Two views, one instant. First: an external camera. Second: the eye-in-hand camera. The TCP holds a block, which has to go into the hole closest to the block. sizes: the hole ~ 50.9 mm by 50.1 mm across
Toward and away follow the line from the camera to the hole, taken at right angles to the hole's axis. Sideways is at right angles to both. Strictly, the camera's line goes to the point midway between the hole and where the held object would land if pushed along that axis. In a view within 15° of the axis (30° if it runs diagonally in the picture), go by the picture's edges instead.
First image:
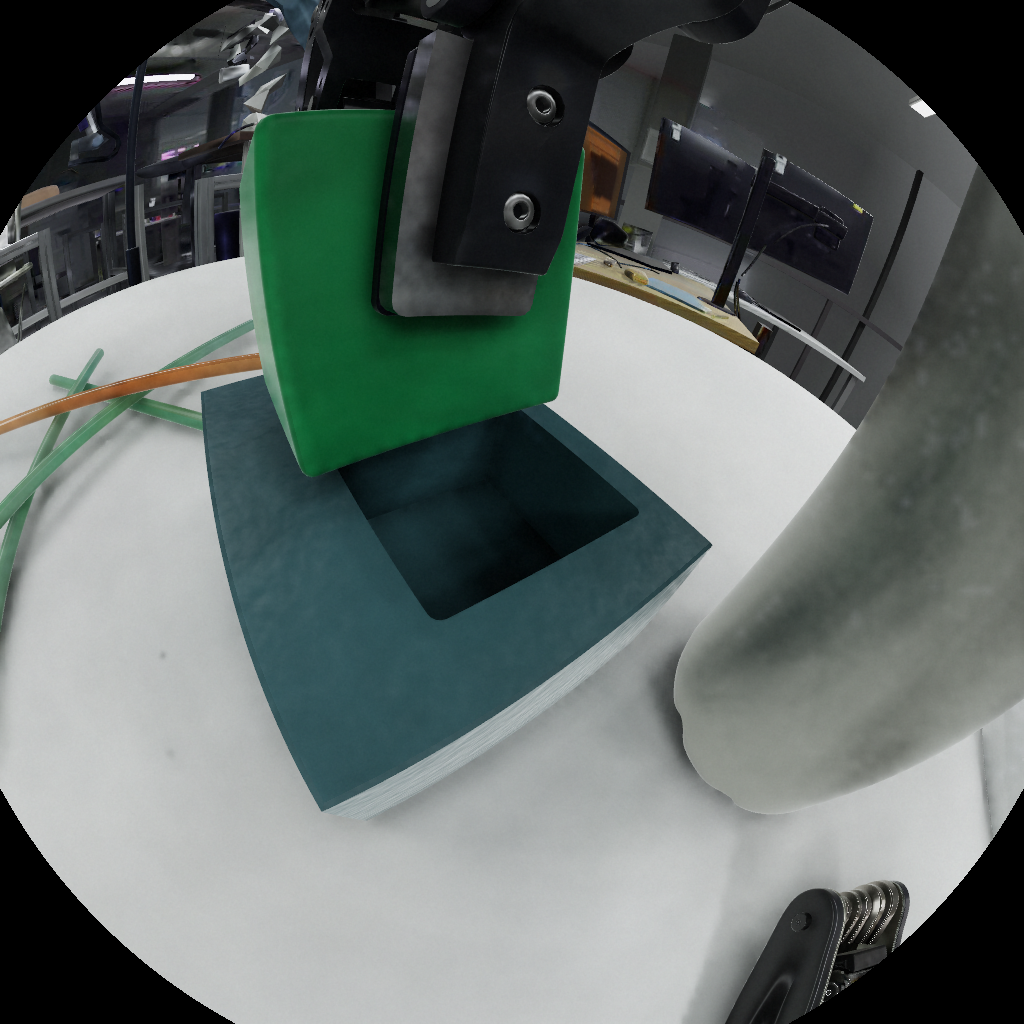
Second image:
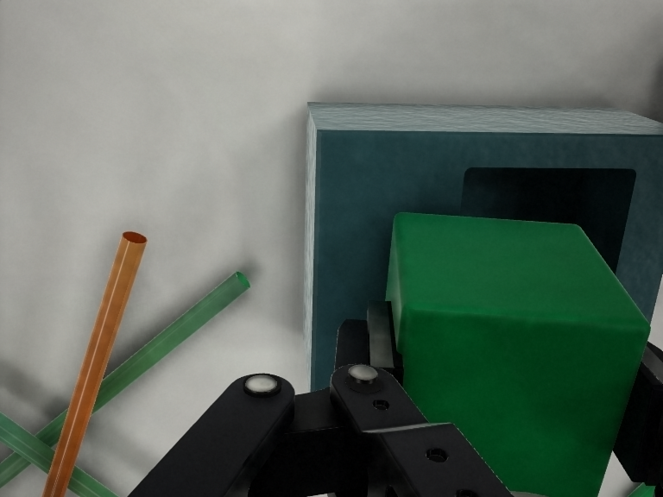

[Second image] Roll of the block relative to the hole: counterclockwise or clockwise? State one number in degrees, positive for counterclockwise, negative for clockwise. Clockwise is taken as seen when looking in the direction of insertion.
-1
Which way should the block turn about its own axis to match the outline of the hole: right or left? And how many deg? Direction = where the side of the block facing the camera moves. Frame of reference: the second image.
left, 1°
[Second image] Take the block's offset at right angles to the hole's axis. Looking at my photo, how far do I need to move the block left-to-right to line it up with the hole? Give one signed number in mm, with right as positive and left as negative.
+22 mm
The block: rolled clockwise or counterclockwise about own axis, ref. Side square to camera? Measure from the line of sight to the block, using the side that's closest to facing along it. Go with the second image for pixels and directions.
clockwise
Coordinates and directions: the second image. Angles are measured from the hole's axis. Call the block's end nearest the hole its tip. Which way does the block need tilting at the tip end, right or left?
Left
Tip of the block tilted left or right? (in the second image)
Right
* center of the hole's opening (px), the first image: (479,473)
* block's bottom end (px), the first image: (393,388)
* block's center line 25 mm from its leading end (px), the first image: (386,271)
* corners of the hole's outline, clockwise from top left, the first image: (320,438), (504,396), (642,512), (434,624)
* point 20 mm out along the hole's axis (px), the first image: (497,386)
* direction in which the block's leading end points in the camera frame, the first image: [-0.06, 0.76, 0.65]
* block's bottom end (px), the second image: (473,297)
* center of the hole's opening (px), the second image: (538,252)
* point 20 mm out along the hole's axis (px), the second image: (567,280)
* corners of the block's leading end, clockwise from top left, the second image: (394,209), (580,222), (543,375), (378,363)
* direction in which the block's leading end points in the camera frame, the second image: [0.05, -0.44, 0.90]
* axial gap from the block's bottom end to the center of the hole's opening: 10 mm
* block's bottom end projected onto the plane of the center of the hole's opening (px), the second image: (463,282)
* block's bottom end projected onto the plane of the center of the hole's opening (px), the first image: (392,428)
